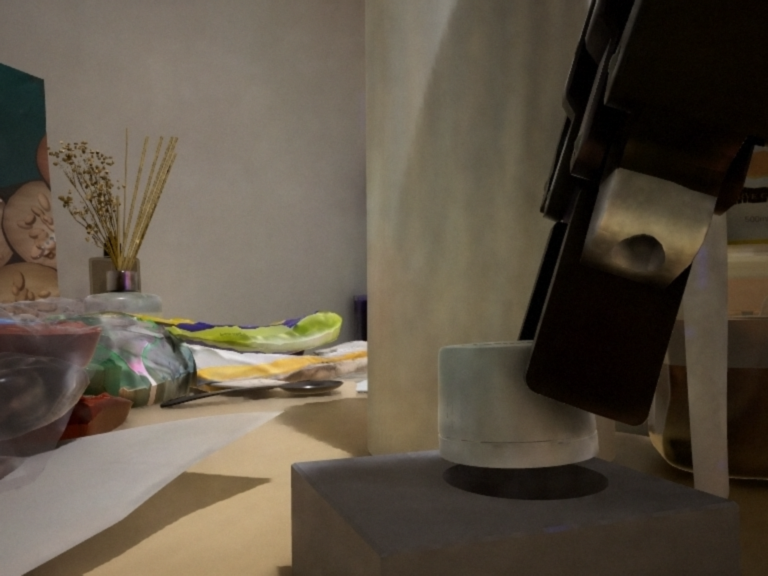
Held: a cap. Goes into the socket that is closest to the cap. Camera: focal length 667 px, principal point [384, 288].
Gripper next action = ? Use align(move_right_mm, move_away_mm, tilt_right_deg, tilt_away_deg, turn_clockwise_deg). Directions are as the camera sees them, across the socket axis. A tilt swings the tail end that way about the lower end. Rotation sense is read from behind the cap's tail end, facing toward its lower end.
align(1.1, 0.1, 3, -1, 0)
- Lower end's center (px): [517, 450]
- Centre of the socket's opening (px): [523, 476]
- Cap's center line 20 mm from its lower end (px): [511, 351]
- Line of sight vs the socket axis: 76°
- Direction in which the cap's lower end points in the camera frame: [0.06, 1.00, -0.05]
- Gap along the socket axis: 5.2 mm
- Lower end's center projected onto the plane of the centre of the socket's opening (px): [518, 476]
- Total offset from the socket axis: 1.1 mm
